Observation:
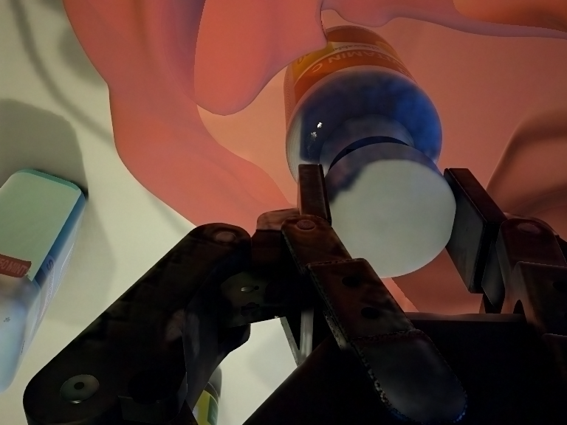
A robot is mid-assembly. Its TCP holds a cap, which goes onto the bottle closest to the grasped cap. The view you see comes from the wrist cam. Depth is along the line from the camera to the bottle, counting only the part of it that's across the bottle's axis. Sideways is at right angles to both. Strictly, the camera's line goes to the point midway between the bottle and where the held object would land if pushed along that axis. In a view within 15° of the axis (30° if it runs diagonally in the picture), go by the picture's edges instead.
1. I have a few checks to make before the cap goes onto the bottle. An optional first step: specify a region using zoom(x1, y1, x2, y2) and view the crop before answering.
zoom(300, 130, 500, 330)
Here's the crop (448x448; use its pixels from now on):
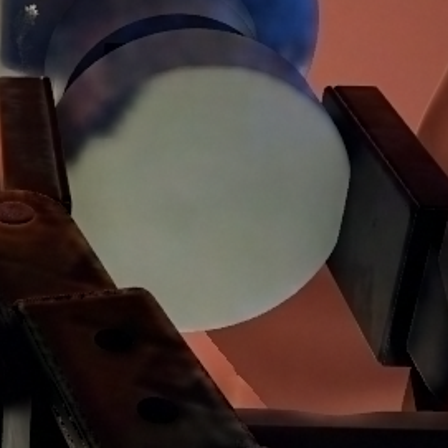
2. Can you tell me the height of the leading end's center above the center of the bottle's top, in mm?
11.0 mm
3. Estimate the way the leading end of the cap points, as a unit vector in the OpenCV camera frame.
[-0.01, -0.47, 0.88]
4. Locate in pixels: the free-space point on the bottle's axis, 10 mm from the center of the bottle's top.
[180, 148]
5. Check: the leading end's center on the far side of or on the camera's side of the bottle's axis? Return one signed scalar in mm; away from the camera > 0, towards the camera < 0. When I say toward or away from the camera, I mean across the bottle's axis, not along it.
1.9
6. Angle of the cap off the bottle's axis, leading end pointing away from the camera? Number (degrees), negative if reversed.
4
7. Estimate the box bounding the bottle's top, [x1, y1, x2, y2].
[60, 14, 276, 202]
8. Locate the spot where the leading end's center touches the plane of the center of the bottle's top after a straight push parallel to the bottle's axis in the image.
[168, 124]
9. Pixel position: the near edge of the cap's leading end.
[138, 38]
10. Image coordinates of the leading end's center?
[182, 164]
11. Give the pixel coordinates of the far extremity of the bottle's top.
[196, 197]
